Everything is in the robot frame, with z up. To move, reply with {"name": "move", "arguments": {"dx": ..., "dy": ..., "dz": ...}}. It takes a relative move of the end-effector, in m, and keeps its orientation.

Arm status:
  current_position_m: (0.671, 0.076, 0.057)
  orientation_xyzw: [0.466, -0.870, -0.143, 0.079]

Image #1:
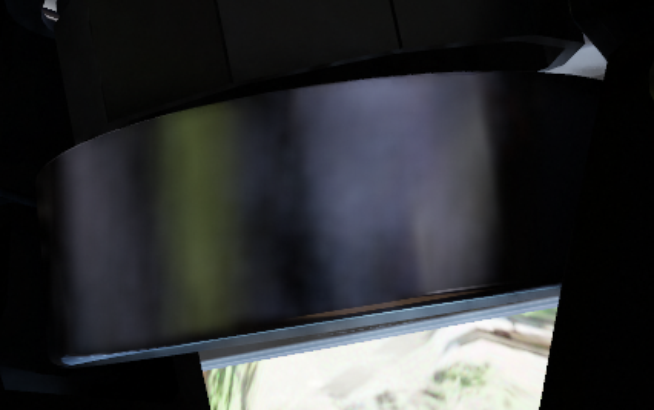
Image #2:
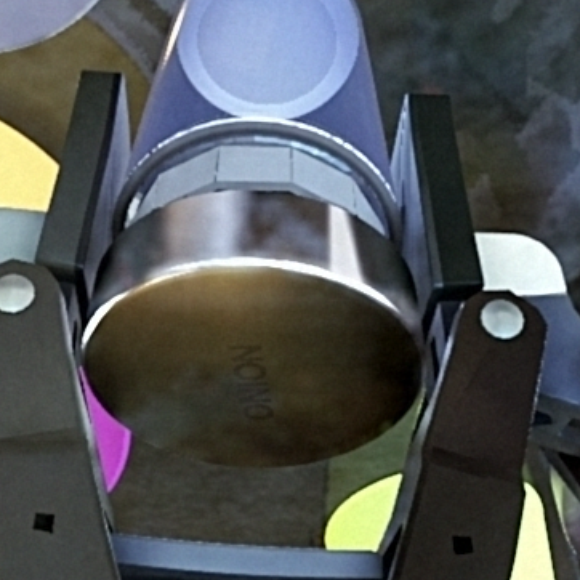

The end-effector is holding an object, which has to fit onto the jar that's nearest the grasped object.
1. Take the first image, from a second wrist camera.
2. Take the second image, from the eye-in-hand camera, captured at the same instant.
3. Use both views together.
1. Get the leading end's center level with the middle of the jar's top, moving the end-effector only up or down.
{"name": "move", "arguments": {"dx": 0.000, "dy": 0.000, "dz": -0.004}}
